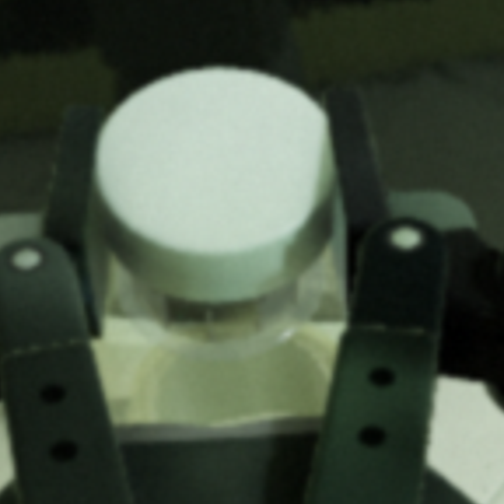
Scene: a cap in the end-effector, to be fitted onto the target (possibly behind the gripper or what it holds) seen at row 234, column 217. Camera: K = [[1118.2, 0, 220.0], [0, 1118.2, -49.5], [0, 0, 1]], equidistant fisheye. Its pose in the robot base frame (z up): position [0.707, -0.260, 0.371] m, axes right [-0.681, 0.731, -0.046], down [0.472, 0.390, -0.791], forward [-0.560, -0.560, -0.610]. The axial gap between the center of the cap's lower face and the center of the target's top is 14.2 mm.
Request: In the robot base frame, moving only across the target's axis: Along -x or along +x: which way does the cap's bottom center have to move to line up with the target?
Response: -x
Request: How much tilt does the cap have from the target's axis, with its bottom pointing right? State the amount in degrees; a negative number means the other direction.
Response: 0
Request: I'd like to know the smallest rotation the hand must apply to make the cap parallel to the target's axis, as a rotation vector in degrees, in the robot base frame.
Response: [1, 0, 0]
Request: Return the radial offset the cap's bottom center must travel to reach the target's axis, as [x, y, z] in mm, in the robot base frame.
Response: [-2.8, -4.0, 0.0]
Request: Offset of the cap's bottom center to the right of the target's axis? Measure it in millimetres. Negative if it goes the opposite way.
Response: +0.7
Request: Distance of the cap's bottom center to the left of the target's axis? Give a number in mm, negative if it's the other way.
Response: -0.7
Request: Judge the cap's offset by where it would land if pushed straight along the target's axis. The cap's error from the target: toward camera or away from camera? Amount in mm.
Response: Toward camera, 4.8 mm.
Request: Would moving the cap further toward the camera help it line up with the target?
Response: No
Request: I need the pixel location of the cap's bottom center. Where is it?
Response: x=218, y=204
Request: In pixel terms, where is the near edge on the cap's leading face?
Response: x=226, y=302
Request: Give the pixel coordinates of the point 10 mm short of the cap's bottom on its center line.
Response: x=216, y=166
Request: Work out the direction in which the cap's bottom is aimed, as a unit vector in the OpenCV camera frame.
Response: [0.04, 0.79, 0.62]
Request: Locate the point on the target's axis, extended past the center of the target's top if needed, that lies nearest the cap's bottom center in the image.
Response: x=213, y=183
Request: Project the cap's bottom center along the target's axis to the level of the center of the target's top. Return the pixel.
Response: x=222, y=254
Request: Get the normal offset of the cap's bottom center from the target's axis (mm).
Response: 4.8
